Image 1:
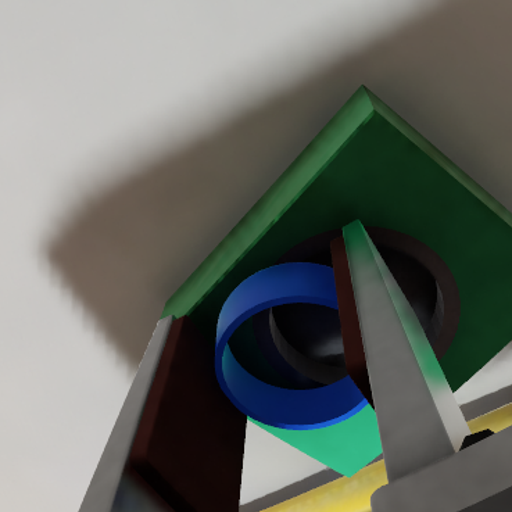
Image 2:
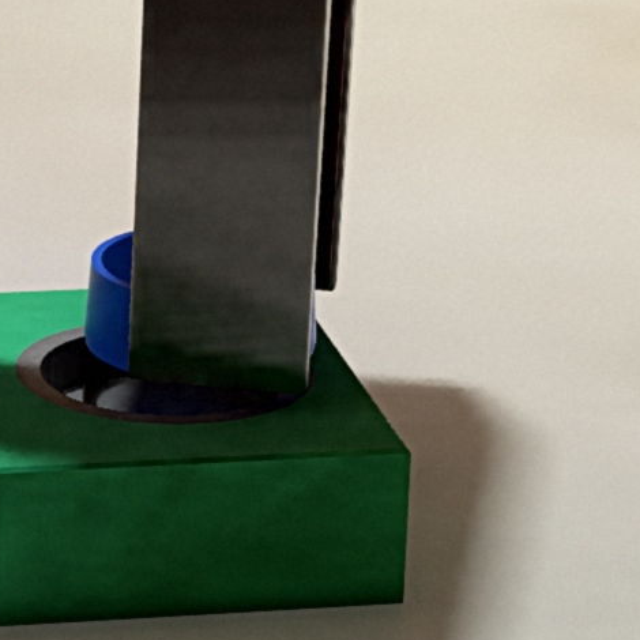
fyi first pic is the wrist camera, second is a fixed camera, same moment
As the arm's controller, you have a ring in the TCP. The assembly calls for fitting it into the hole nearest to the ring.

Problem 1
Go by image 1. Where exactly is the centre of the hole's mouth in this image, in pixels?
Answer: (357, 320)
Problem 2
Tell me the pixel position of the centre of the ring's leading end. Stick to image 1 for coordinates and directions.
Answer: (299, 332)
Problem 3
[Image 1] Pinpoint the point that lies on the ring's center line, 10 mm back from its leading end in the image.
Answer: (300, 361)
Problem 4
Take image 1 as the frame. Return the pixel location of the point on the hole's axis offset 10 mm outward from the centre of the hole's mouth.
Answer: (361, 348)
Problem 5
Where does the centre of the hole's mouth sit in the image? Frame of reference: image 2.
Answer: (164, 370)
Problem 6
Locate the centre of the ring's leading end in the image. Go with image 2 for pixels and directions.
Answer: (199, 342)
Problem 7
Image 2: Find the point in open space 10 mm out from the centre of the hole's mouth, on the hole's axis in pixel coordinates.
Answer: (167, 303)
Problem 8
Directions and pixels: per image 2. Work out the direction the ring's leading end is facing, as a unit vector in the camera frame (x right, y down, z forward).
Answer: [-0.05, 0.93, 0.36]
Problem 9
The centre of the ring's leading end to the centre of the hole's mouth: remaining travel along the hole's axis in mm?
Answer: 1 mm
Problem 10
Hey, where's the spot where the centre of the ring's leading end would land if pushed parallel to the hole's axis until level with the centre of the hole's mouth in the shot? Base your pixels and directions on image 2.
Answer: (199, 345)
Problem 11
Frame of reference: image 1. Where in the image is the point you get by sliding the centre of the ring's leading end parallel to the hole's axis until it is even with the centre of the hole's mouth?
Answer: (299, 331)
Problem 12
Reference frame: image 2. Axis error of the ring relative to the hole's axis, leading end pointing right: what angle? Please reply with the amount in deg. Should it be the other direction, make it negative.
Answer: 0
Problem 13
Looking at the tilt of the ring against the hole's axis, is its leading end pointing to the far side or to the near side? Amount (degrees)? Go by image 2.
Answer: Far side, 1 deg
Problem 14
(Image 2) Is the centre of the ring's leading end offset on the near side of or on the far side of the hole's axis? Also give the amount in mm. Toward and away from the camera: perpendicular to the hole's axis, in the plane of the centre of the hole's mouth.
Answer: Far side, 11 mm
